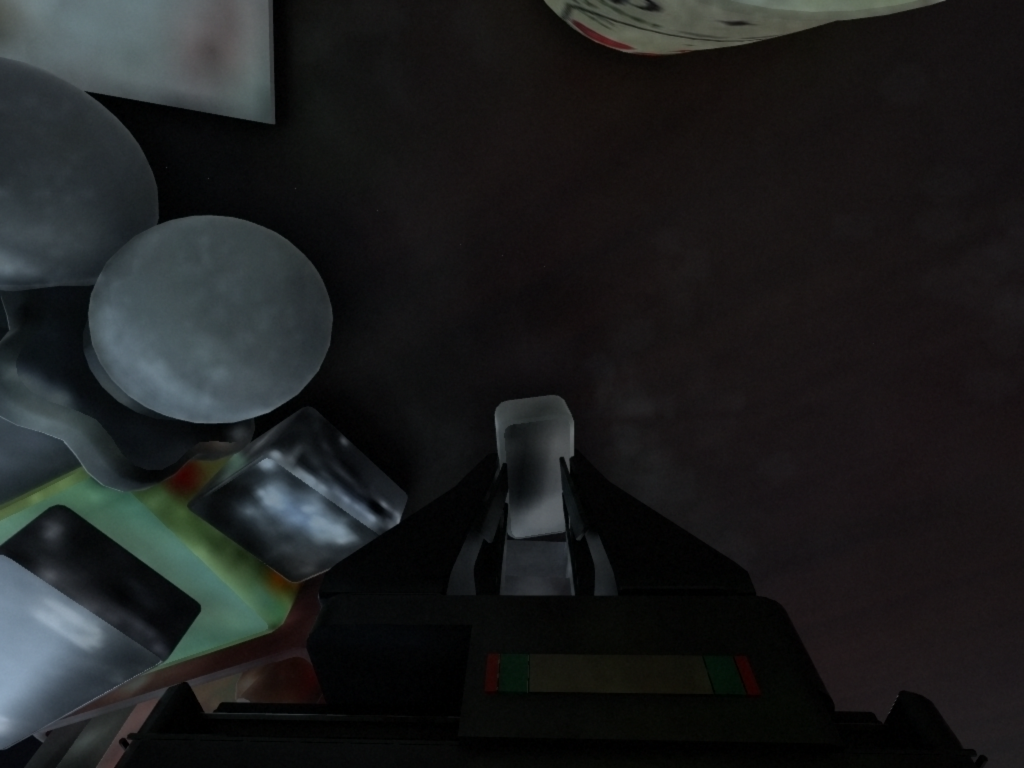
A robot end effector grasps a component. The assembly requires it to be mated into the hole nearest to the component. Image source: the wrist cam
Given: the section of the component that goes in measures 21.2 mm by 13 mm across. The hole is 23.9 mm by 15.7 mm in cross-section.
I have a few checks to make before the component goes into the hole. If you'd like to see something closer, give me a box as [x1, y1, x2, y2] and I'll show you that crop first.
[410, 380, 710, 680]
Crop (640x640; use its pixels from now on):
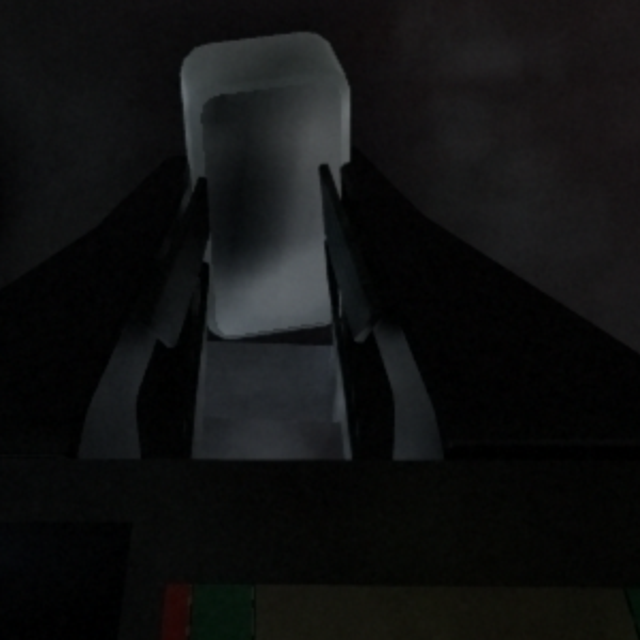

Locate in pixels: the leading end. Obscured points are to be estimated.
(272, 306)

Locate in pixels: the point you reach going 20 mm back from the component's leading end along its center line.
(266, 195)

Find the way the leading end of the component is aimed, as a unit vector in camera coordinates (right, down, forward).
[0.06, 0.90, 0.43]

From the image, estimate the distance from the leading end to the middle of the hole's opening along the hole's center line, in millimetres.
14.9 mm

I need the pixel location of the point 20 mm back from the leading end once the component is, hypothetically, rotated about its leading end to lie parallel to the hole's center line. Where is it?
(277, 197)

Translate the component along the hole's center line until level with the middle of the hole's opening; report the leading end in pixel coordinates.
(268, 380)

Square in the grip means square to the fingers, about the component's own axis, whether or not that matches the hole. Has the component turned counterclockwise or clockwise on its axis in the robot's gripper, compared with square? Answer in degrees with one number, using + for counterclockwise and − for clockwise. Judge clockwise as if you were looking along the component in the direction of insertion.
+10

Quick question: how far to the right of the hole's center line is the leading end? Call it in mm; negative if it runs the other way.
+0.2

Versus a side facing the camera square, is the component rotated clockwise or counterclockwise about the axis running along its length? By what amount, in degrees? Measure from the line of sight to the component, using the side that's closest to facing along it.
counterclockwise, 8°

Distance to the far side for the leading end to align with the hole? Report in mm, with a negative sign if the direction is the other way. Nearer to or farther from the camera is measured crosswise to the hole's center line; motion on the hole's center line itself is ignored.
+0.1

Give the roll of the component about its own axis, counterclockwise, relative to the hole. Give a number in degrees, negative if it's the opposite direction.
+10

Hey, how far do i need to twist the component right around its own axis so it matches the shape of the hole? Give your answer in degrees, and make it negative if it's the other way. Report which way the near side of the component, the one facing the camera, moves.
-10

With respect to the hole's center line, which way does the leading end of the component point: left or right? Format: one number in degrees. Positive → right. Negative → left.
+4
